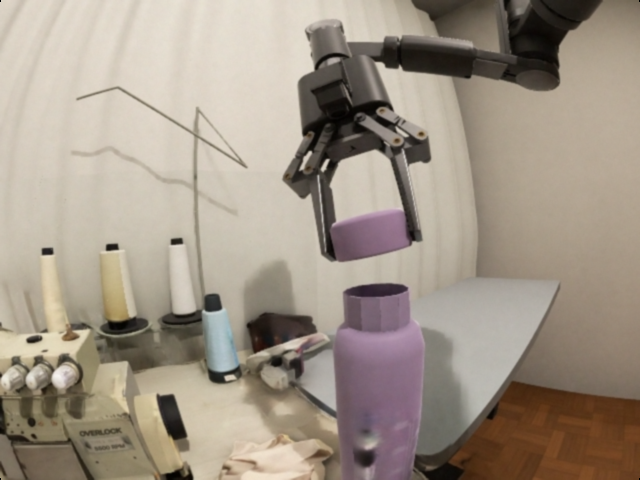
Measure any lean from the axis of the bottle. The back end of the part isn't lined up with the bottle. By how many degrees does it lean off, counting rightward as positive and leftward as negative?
-9°

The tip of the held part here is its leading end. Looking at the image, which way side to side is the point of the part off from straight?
Right
